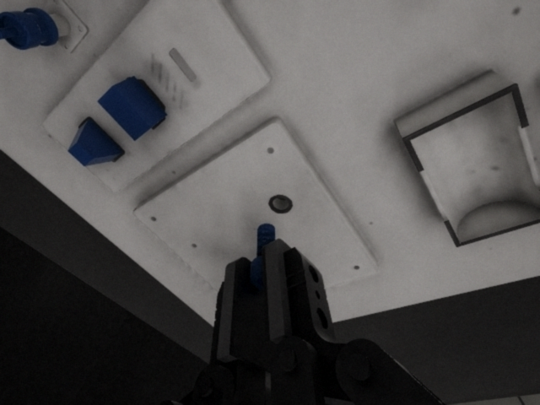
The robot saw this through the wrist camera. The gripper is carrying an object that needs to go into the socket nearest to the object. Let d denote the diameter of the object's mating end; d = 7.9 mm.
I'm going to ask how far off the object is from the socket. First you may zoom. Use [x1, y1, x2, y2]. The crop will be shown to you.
[210, 160, 330, 280]
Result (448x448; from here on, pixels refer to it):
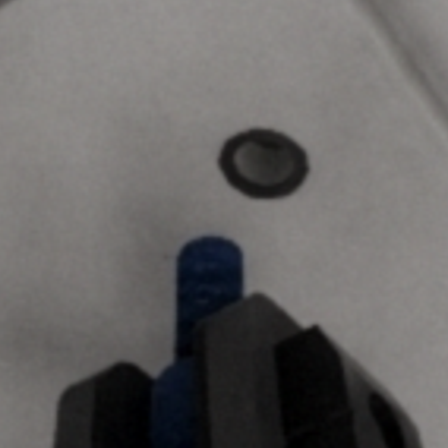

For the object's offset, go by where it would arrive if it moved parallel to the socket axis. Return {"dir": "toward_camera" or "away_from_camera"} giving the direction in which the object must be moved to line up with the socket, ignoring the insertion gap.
{"dir": "away_from_camera"}

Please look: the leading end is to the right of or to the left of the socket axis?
Left

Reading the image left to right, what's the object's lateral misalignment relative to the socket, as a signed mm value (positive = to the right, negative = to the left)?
-3.8 mm

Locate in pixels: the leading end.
(210, 257)

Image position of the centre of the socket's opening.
(263, 165)

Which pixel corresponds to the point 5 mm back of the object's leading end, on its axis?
(210, 287)

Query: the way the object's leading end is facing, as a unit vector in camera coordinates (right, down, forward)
[-0.01, -0.64, 0.77]

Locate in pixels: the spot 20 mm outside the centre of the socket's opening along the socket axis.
(241, 255)

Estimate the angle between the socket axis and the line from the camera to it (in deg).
37

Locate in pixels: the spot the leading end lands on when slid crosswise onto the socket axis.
(229, 305)

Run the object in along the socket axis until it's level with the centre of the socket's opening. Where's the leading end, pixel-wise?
(247, 120)
